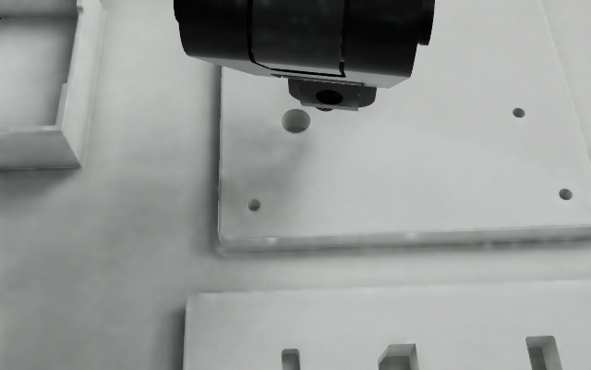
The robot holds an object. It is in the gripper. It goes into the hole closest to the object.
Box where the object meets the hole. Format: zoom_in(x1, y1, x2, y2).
zoom_in(240, 40, 390, 190)
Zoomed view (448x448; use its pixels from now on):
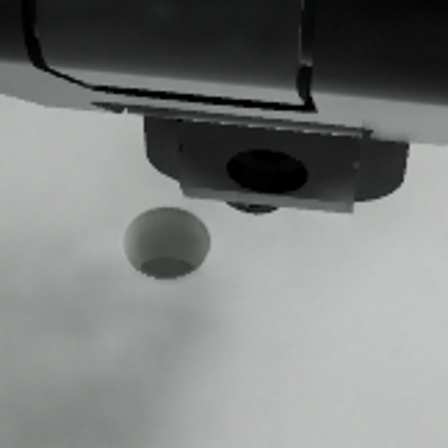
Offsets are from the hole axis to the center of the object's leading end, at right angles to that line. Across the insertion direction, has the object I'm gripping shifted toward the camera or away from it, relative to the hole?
It has shifted toward the camera.
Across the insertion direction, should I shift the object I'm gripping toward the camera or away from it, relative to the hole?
I should shift it away from the camera.
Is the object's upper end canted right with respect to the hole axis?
yes
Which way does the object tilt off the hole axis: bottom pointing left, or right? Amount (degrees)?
6 degrees left
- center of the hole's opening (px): (166, 242)
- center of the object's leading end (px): (254, 180)
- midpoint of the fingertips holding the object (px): (291, 26)
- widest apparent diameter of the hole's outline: 86 px
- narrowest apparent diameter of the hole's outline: 70 px
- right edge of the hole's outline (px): (209, 243)
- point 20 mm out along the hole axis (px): (166, 118)
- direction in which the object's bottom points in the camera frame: [-0.11, 0.39, 0.91]
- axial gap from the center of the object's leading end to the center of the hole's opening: 12.2 mm
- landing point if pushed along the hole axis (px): (249, 253)
